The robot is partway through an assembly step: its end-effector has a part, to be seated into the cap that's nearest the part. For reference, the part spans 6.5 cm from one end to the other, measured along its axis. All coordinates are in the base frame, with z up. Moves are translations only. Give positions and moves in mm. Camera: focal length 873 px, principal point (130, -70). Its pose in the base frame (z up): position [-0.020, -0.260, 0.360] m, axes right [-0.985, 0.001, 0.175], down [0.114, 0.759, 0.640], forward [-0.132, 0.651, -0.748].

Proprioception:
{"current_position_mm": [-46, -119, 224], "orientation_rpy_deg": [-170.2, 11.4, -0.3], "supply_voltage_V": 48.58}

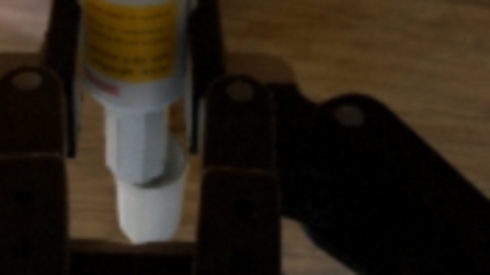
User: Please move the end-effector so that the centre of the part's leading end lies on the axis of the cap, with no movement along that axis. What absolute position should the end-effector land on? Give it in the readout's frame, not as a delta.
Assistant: [-51, -119, 218]
